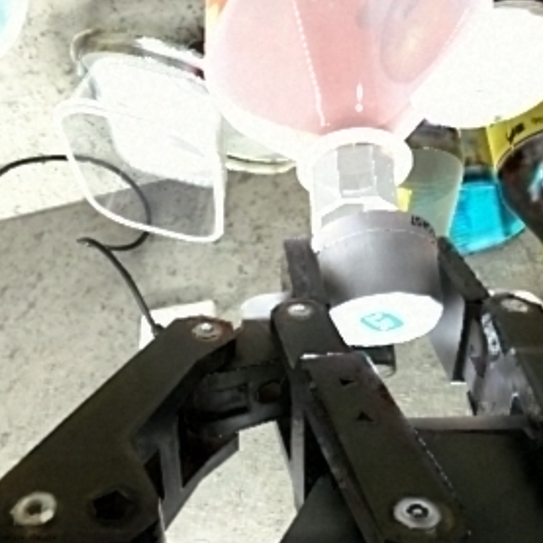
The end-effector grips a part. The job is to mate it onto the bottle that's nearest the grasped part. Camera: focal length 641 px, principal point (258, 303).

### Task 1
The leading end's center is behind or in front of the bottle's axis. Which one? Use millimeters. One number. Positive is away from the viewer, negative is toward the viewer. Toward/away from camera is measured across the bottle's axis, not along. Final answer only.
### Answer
-13.6
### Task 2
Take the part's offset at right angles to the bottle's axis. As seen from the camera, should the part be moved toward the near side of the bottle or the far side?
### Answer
far
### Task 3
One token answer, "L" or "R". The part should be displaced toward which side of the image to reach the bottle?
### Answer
L
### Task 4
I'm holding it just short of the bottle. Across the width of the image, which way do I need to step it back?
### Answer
To the left.
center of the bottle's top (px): (355, 223)
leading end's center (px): (371, 243)
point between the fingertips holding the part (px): (362, 272)
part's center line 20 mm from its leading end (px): (380, 314)
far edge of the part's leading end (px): (373, 271)
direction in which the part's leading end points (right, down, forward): [-0.04, -0.90, 0.43]
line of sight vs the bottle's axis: 58°
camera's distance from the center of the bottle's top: 18.5 cm
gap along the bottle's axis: 15.0 mm
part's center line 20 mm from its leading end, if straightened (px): (379, 314)
